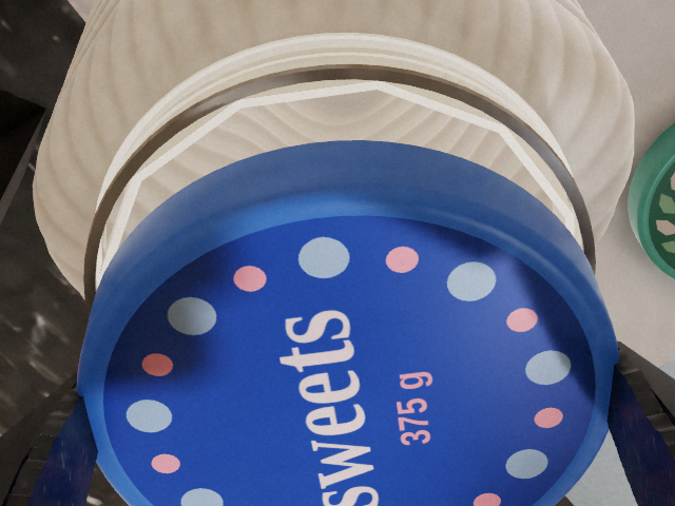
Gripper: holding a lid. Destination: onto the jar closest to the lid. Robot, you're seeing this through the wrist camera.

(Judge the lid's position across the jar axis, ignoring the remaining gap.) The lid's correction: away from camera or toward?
Toward the camera.
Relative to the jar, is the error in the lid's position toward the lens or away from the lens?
Away from the lens
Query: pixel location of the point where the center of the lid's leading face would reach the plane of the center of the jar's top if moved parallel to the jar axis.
(348, 351)
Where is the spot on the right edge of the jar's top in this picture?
(597, 280)
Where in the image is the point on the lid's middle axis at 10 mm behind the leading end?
(351, 404)
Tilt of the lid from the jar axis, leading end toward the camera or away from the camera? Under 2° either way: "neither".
neither
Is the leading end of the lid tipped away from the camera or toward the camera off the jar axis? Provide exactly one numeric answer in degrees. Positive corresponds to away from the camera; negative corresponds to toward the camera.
-1
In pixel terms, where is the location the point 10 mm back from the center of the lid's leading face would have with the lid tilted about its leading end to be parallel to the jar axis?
(352, 404)
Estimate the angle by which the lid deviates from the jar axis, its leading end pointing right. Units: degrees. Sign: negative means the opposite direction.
1
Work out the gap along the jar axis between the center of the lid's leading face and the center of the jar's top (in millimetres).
2.7 mm
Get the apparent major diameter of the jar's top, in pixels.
515 px
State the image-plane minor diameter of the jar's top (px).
405 px
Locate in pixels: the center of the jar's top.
(343, 300)
